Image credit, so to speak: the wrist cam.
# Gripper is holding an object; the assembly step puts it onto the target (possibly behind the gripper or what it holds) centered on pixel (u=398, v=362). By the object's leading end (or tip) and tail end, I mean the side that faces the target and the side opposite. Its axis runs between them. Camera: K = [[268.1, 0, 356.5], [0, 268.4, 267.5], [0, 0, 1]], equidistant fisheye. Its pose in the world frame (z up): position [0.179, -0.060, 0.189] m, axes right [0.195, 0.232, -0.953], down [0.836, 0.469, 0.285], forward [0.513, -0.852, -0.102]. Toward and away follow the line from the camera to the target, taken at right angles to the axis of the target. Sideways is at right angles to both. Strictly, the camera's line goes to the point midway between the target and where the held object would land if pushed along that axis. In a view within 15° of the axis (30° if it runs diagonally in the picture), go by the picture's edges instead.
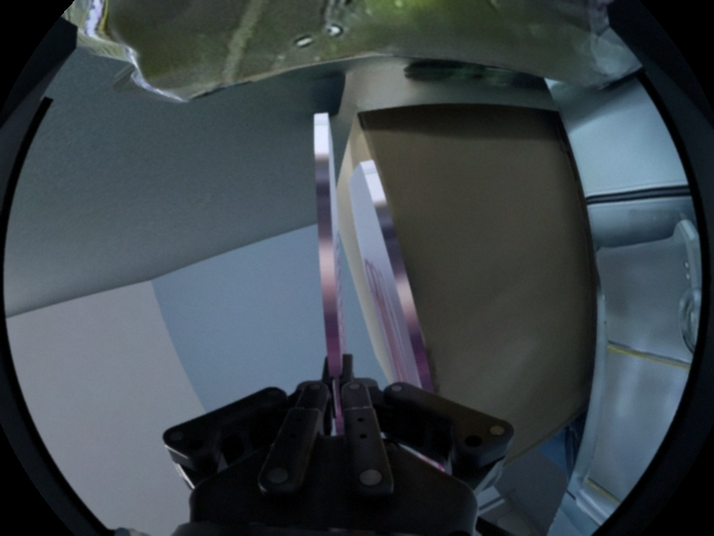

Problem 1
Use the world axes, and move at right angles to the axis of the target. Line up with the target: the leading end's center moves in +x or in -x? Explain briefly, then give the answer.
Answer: Move down in the image ≈ 20.4 mm, along [0.64, 0.77, 0.00]
Move away from the camera ≈ 25.3 mm, along [0.77, -0.64, 0.00]
x: 20.4 × 0.64 + 25.3 × 0.77 = 32.5 mm
So: +x
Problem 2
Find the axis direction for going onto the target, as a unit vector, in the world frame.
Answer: [0.00, 0.00, -1.00]
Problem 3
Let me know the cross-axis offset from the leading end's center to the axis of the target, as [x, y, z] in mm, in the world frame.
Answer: [32.5, -0.4, 0.0]
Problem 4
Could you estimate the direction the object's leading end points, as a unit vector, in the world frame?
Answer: [0.16, 0.18, -0.97]
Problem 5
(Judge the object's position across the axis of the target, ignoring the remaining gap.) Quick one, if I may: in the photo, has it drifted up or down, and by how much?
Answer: Up, 20.4 mm
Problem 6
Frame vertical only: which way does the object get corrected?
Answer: Toward the bottom
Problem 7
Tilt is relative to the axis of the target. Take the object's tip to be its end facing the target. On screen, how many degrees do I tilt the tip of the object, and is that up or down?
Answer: 14°, up
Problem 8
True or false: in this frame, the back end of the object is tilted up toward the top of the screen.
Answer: True
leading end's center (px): [344, 352]
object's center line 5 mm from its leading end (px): [337, 352]
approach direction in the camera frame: [0.95, -0.28, 0.10]
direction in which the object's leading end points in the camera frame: [1.00, -0.06, 0.03]
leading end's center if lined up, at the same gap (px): [353, 377]
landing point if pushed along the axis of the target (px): [394, 336]
